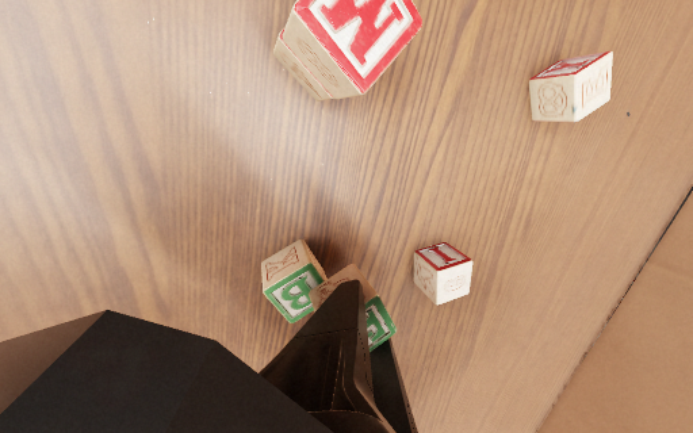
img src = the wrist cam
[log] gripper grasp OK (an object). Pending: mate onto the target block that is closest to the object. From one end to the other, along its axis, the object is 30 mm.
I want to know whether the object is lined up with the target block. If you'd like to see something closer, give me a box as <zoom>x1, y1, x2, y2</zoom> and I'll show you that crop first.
<zoom>230, 200, 430, 400</zoom>
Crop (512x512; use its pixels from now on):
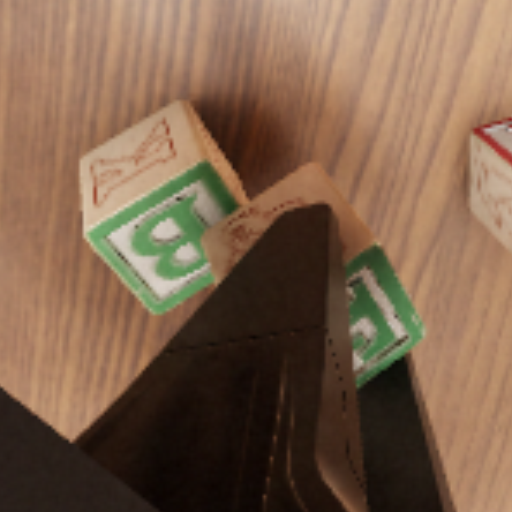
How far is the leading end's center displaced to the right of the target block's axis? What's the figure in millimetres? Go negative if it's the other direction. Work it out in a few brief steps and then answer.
Leading end at (285, 240), target block at (181, 241)
Gap along the axis ≈ 2.3 mm
Pushed straight on, it lands at (282, 234)
Its miss has a component of 97.4 px to the right
Scale that way ≈ 4.6 px/mm
Offset = 97.4 / 4.6 = 21.2 mm
Answer: 21.2
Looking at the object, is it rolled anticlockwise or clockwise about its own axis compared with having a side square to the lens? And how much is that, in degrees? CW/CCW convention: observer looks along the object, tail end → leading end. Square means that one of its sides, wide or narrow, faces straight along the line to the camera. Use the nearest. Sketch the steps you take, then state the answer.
Across its leading end, its midline runs from (228, 278) to (339, 203)
Square to the camera, that would run from (227, 276) to (340, 204)
So it's rolled about 2° anticlockwise
Answer: 2° anticlockwise
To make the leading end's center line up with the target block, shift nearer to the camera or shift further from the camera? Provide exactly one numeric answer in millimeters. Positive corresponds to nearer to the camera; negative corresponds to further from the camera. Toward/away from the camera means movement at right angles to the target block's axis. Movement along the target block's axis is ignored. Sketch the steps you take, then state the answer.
Leading end at (285, 240), target block at (181, 241)
Gap along the axis ≈ 2.3 mm
Pushed straight on, it lands at (282, 234)
Its miss has a component of 32.9 px further from the camera
Scale that way ≈ 3.52 px/mm
Offset = 32.9 / 3.52 = 9.3 mm
Answer: 9.3
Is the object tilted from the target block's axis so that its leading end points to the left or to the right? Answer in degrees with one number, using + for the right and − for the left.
-3
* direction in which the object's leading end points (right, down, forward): [-0.36, -0.33, 0.87]
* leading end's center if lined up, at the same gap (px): (182, 248)
